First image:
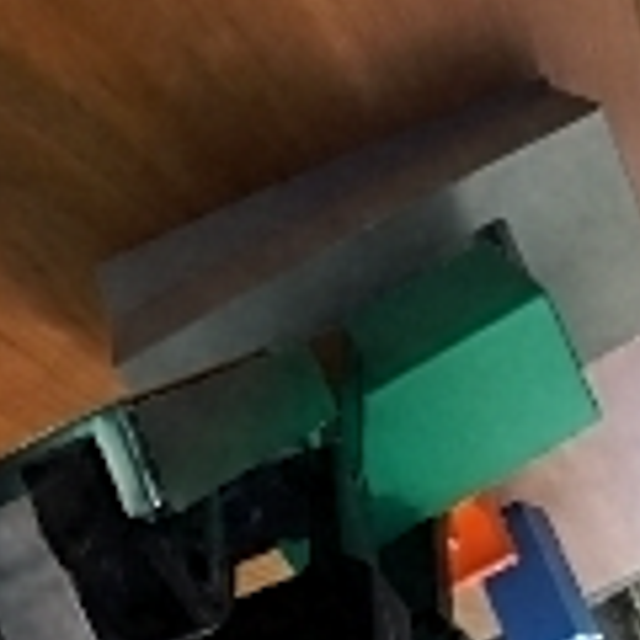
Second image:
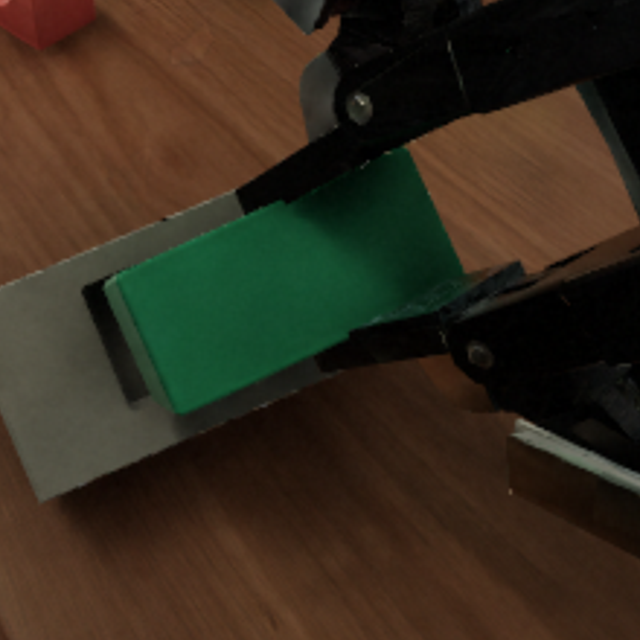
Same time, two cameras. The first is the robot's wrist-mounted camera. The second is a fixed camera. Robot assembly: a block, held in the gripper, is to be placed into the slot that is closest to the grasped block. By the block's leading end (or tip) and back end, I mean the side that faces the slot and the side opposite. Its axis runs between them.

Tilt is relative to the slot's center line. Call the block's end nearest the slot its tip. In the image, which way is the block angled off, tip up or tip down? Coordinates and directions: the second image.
Tip down
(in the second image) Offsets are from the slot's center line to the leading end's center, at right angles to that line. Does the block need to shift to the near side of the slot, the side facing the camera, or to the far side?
near
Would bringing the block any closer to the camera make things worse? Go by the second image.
No
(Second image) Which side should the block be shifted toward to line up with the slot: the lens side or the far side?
the lens side
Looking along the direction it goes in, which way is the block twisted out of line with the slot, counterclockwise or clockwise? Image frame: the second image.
It's twisted 2° counterclockwise out of line.
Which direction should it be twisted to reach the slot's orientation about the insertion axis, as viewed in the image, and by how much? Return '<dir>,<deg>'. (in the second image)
clockwise,2
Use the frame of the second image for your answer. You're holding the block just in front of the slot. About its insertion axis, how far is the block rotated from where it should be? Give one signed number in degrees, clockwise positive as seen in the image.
-2°
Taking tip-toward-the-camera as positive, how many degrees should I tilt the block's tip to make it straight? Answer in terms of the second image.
2 degrees
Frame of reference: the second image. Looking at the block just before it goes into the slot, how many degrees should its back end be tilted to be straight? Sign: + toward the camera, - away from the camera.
-2°
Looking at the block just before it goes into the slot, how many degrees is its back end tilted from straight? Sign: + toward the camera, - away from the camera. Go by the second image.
+2°
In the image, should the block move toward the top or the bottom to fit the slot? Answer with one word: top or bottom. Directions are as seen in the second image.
bottom
